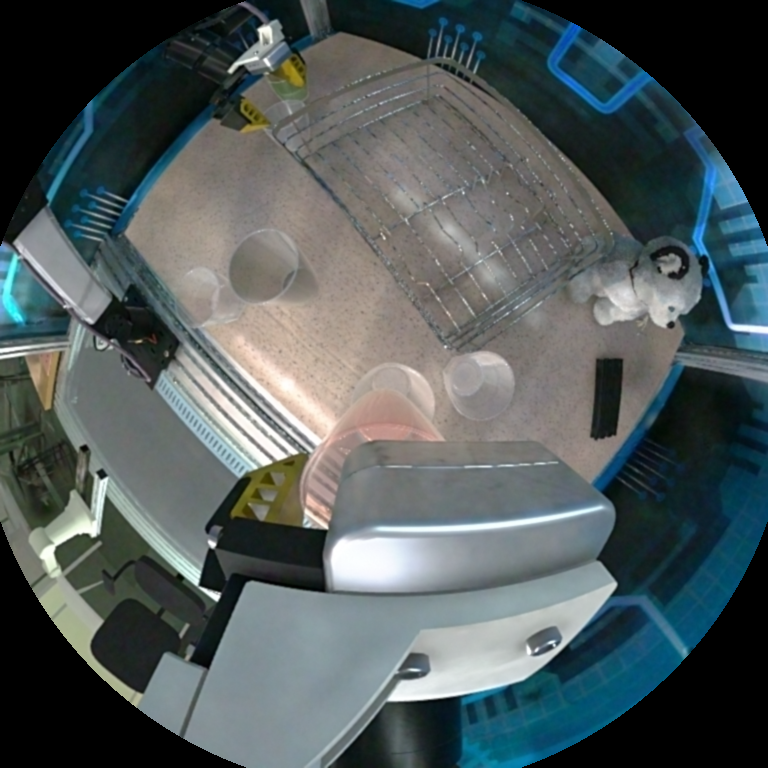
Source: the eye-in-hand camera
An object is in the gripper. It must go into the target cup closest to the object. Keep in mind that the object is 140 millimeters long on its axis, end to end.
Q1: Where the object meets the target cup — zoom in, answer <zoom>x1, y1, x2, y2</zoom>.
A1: <zoom>310, 330, 500, 520</zoom>
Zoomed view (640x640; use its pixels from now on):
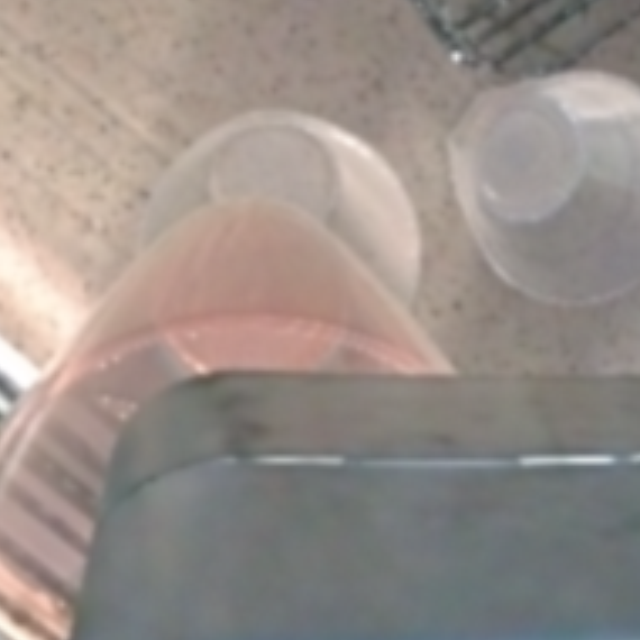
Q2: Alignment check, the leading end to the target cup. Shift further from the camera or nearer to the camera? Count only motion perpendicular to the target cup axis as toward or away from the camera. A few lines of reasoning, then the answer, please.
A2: Leading end at x=248, y=297, target cup at x=279, y=259
Gap along the axis ≈ 9.7 mm
Pushed straight in, it lands at x=248, y=287
Its miss has a component of 28.2 px further from the camera
Scale that way ≈ 3.33 px/mm
Offset = 28.2 / 3.33 = 8.5 mm
Answer: nearer
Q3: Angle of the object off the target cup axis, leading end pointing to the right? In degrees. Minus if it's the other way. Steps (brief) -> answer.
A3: Leading end at x=248, y=297
50 mm back along its center line: x=248, y=361
If it were straight, that would be at x=245, y=358
The difference has a component of 2.7 px to the right
At about 4.35 px/mm, that's 2.7 / 4.35 = 0.6 mm
Its rear end leans asin(0.6 / 50) = 1° that way, so its leading end points to the left
Answer: -1
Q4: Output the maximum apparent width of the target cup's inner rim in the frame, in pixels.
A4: 270 px
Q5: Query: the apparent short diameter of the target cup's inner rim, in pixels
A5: 260 px
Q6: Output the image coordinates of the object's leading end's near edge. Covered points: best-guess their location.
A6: x=247, y=195
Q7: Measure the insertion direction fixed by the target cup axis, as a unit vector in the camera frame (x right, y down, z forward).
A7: [0.01, -0.16, 0.99]
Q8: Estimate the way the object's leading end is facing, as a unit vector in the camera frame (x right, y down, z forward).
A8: [0.00, -0.18, 0.98]
